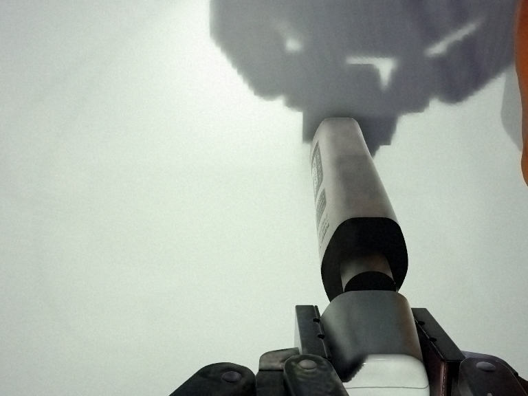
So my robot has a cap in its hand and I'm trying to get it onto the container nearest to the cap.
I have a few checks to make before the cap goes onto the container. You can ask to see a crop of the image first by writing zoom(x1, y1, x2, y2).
zoom(270, 206, 460, 396)
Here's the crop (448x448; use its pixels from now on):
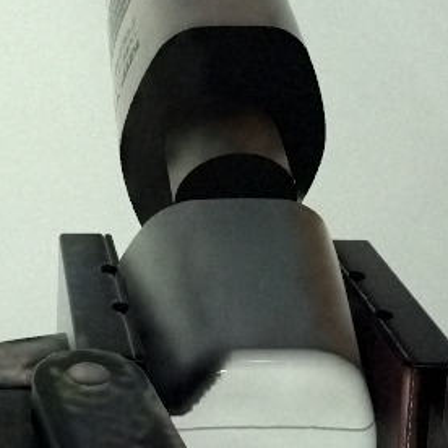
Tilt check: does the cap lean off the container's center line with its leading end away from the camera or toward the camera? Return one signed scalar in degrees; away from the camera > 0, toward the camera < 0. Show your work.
If it were straight, the cap would be seen about 48° from end-on
It's seen about 55° from end-on
Its tail end leans 55 - 48 = 7° away from the camera, so its leading end points toward the camera
So: -7
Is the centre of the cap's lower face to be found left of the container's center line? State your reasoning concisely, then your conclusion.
Leading end at [219, 312], container at [235, 201]
Gap along the axis ≈ 20.4 mm
Pushed straight on, it lands at [197, 208]
Its miss has a component of 38.4 px left
Scale that way ≈ 6.83 px/mm
Offset = 38.4 / 6.83 = 5.6 mm
So: Yes
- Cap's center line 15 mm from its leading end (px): [238, 415]
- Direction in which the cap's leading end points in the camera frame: [0.00, -0.61, 0.79]
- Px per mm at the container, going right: 6.9
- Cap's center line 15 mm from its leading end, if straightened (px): [238, 405]
